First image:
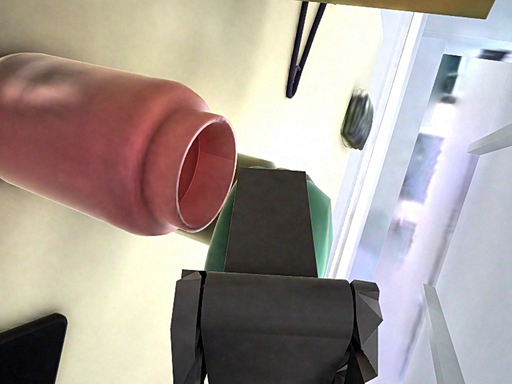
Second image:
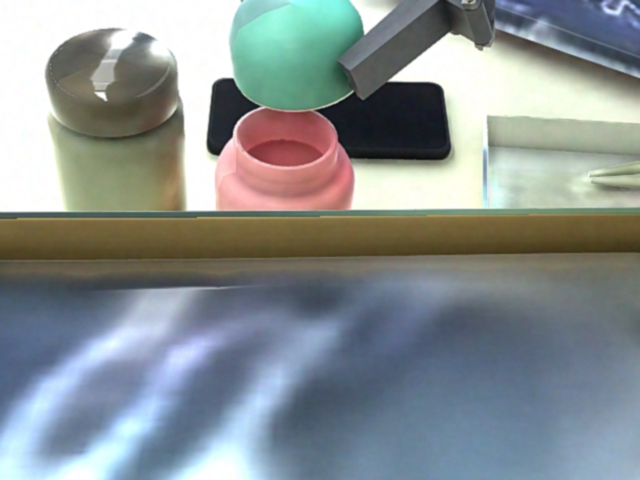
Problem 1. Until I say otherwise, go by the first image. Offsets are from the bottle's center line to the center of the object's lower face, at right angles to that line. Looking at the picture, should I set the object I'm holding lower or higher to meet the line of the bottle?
higher

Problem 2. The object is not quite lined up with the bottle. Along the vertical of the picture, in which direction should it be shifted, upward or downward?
Upward

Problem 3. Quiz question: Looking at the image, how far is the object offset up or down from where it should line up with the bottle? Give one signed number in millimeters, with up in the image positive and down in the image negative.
-26.9 mm

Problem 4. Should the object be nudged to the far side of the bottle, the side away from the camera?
Yes

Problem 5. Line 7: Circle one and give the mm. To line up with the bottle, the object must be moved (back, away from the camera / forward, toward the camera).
Back, away from the camera, 2.0 mm

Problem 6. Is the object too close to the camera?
Yes.

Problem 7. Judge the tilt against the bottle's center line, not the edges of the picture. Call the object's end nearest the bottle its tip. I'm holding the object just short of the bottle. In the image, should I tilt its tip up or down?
Up

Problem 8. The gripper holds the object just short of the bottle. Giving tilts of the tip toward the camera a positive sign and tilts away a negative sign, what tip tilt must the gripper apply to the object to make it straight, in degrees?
-7.1°
